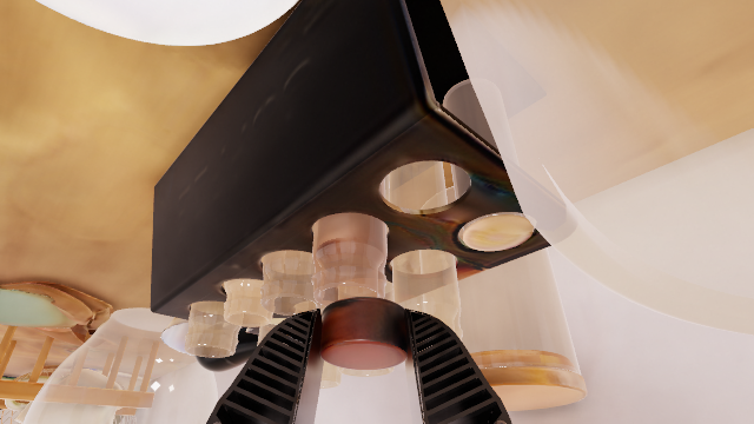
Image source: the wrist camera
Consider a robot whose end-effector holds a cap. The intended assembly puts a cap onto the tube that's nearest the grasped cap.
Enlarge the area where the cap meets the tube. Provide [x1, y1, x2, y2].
[250, 210, 460, 420]
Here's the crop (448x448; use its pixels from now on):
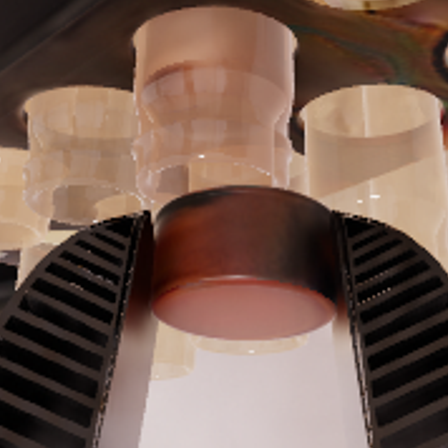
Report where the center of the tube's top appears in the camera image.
[211, 188]
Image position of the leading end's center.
[246, 225]
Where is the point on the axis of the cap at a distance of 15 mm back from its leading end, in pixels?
[244, 314]
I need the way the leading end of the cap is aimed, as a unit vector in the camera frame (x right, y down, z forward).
[0.01, -0.79, 0.61]
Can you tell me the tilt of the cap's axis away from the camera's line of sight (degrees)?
66°
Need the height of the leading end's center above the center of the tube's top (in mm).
6 mm
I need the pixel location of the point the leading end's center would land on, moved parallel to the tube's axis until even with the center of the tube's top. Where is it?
[246, 192]
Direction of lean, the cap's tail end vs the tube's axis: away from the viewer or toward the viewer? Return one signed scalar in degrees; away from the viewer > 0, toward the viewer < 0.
-5
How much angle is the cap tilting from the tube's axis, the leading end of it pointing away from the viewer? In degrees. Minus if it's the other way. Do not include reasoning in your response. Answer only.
+5
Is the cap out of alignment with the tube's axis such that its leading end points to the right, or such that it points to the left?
Right
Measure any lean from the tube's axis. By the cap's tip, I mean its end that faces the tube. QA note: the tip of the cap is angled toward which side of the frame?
Right
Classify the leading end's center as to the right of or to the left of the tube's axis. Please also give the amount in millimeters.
Right, 6 mm
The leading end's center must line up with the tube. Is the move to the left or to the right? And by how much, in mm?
Left, 6 mm
